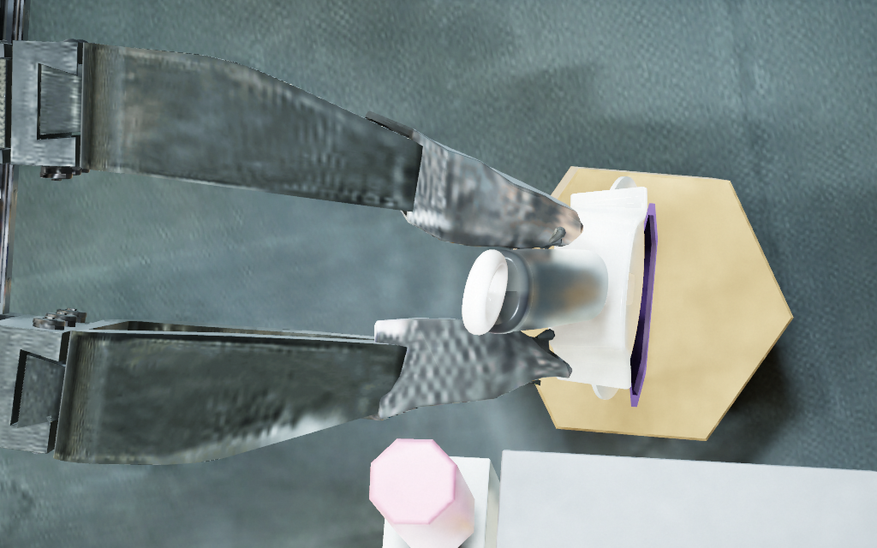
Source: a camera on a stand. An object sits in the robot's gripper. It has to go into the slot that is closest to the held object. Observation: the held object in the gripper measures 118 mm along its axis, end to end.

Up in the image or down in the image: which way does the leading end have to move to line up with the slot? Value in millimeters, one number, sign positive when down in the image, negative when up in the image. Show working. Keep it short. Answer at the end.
Leading end at (640, 285), slot at (643, 305)
Gap along the axis ≈ 13.8 mm
Pushed straight in, it lands at (634, 281)
Its miss has a component of 24.2 px up in the image
Scale that way ≈ 4.9 px/mm
Offset = 24.2 / 4.9 = 4.9 mm
Final answer: 4.9
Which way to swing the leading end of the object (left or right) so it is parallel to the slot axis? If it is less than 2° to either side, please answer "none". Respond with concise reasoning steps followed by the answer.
Leading end at (640, 285)
50 mm back along its center line: (579, 291)
If it were straight, that would be at (665, 305)
The difference has a component of 85.0 px left
At about 5.71 px/mm, that's 85.0 / 5.71 = 14.9 mm
Its tail end leans asin(14.9 / 50) = 17° that way, so its leading end points right
Final answer: left
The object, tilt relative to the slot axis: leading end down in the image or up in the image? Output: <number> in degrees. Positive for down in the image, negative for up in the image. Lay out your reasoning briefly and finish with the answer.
Leading end at (640, 285)
50 mm back along its center line: (579, 291)
If it were straight, that would be at (665, 305)
The difference has a component of 12.8 px up in the image
At about 5.69 px/mm, that's 12.8 / 5.69 = 2.2 mm
Its tail end leans asin(2.2 / 50) = 3° that way, so its leading end points down in the image
Final answer: 3
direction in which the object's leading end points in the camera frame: [0.30, -0.01, 0.95]
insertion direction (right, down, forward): [0.00, -0.06, 1.00]
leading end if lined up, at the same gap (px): (649, 310)
